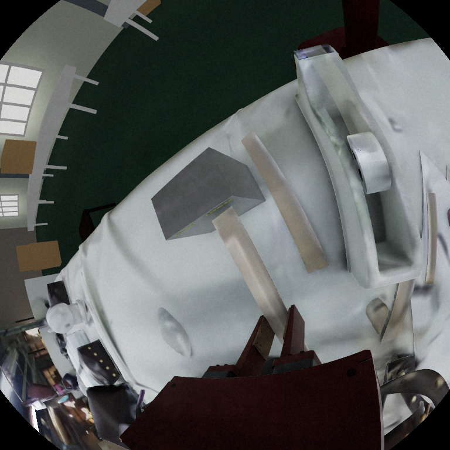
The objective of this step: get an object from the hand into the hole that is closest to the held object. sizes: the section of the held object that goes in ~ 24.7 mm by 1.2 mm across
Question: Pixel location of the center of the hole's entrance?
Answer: (218, 207)

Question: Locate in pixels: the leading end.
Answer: (221, 213)

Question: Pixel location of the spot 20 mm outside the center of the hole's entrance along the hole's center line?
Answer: (227, 227)

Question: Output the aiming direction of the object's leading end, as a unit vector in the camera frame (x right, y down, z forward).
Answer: [-0.49, -0.86, 0.13]

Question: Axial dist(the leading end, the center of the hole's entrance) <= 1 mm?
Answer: No

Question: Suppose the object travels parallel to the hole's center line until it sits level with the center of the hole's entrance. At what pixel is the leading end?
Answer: (218, 207)

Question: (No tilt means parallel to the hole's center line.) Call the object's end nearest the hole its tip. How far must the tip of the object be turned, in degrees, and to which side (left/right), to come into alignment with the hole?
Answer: 5 degrees, right

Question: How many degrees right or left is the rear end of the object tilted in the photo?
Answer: 5° right.
